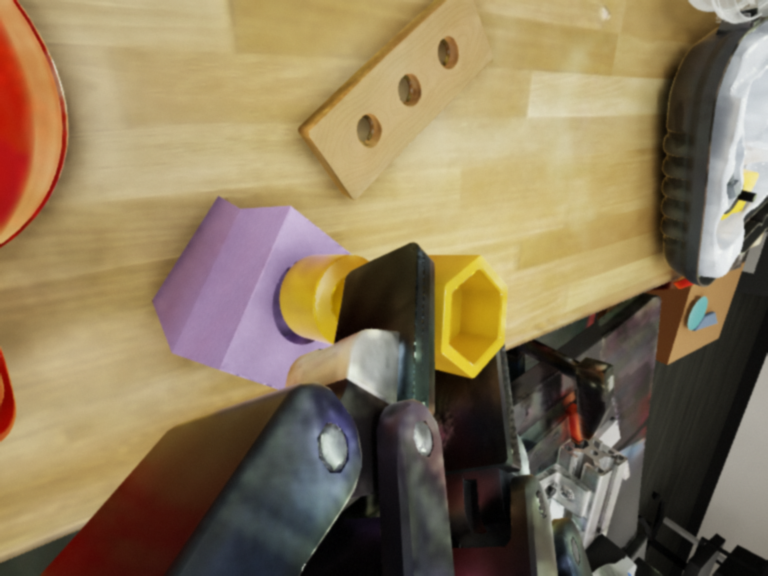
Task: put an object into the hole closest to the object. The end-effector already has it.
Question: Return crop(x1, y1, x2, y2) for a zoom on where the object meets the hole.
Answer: crop(130, 110, 550, 530)
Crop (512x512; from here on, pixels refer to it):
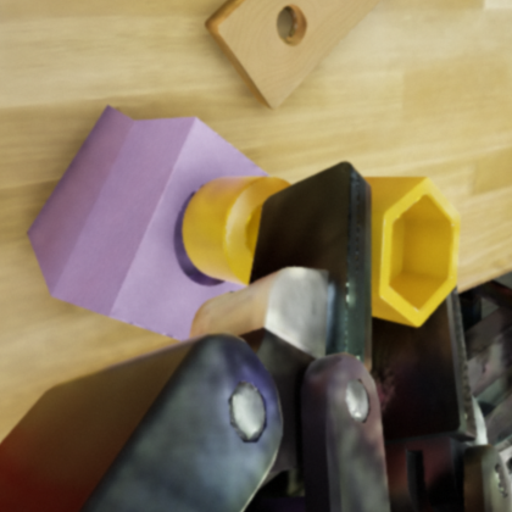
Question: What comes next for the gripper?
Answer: Swing the object's back end 9° away from the camera, pivoting on its leading end. Shift the object 2.2 mm down in the image and 2.1 mm away from the camera. Then push it straight in.
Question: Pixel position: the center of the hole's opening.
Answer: (216, 233)
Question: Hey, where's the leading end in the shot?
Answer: (227, 227)
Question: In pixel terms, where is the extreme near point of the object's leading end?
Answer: (181, 221)
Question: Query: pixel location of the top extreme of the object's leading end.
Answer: (234, 177)
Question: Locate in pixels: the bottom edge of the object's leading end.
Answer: (219, 278)
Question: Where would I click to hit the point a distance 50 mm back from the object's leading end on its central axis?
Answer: (360, 245)
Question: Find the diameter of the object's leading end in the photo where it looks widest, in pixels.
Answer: 103 px
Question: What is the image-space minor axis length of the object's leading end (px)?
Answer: 85 px
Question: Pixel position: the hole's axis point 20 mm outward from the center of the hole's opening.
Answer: (266, 241)
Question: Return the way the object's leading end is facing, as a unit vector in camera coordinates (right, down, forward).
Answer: [-0.68, -0.06, 0.73]
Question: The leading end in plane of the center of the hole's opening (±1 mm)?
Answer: No
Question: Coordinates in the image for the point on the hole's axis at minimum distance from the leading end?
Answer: (231, 236)
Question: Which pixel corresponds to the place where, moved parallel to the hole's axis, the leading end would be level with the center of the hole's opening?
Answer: (211, 225)
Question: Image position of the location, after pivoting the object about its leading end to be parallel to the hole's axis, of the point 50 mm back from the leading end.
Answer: (381, 247)
